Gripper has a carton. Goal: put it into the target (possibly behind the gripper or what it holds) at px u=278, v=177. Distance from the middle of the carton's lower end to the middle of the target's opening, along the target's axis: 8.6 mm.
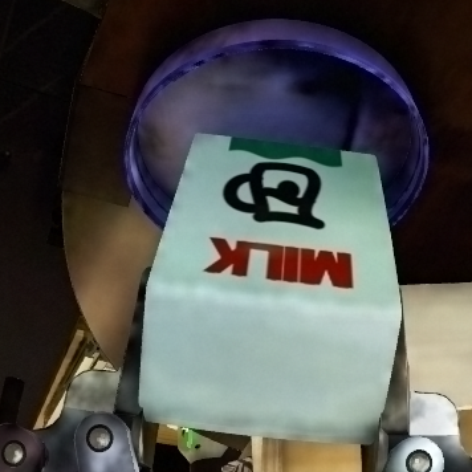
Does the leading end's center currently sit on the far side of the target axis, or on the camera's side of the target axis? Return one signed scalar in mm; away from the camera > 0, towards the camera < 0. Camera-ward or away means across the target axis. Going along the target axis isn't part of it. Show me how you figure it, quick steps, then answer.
Leading end at (278, 209), target at (278, 177)
Gap along the axis ≈ 8.6 mm
Pushed straight in, it lands at (277, 189)
Its miss has a component of 11.5 px away from the camera
Scale that way ≈ 2.25 px/mm
Offset = 11.5 / 2.25 = 5.1 mm
Answer: 5.1
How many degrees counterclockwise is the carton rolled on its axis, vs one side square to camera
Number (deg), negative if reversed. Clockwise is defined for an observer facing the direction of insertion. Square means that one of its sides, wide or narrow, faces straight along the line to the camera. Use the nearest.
-5
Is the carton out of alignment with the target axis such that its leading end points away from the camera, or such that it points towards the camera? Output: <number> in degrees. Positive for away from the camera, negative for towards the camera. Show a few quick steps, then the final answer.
If it were straight, the carton would be seen about 49° from end-on
It's seen about 41° from end-on
Its tail end leans 49 - 41 = 8° towards the camera, so its leading end points away from the camera
Answer: 8
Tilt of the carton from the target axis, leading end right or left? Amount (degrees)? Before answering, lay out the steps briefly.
Leading end at (278, 209)
50 mm back along its center line: (269, 348)
If it were straight, that would be at (283, 362)
The difference has a component of 13.1 px left
At about 4.14 px/mm, that's 13.1 / 4.14 = 3.2 mm
Its tail end leans asin(3.2 / 50) = 4° that way, so its leading end points right
Answer: Right, 4°
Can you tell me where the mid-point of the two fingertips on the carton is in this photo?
(272, 281)
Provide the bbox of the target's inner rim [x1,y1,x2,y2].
[128, 48, 423, 264]
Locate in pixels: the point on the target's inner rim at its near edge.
(271, 46)
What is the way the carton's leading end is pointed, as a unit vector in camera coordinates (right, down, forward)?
[0.08, -0.65, 0.75]
